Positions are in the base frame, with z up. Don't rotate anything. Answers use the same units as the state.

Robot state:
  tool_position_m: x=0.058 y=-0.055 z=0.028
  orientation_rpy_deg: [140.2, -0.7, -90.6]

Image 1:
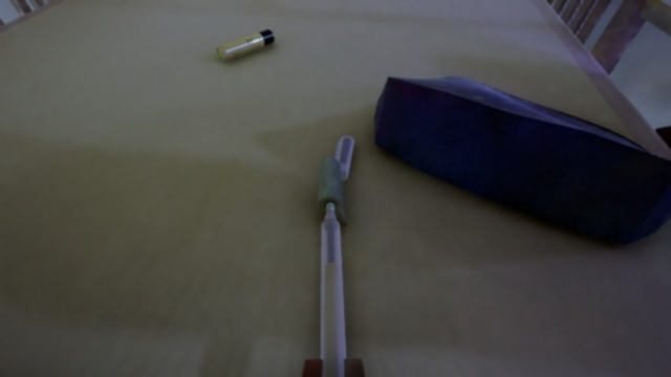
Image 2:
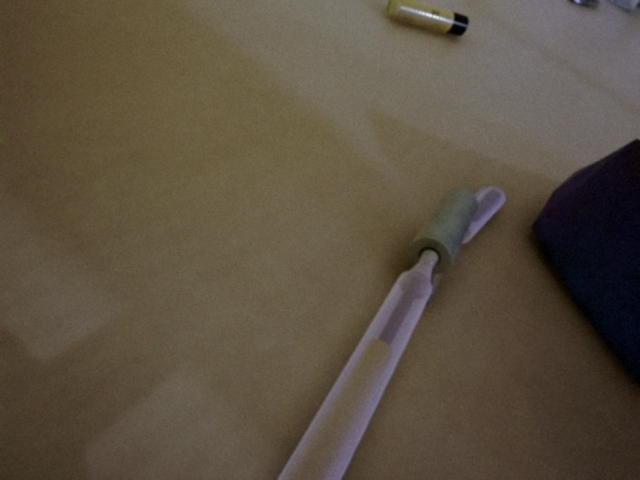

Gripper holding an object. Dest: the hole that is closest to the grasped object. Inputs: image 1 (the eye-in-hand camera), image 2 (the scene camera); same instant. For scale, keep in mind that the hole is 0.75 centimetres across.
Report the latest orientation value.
[140.2, -0.7, -90.6]
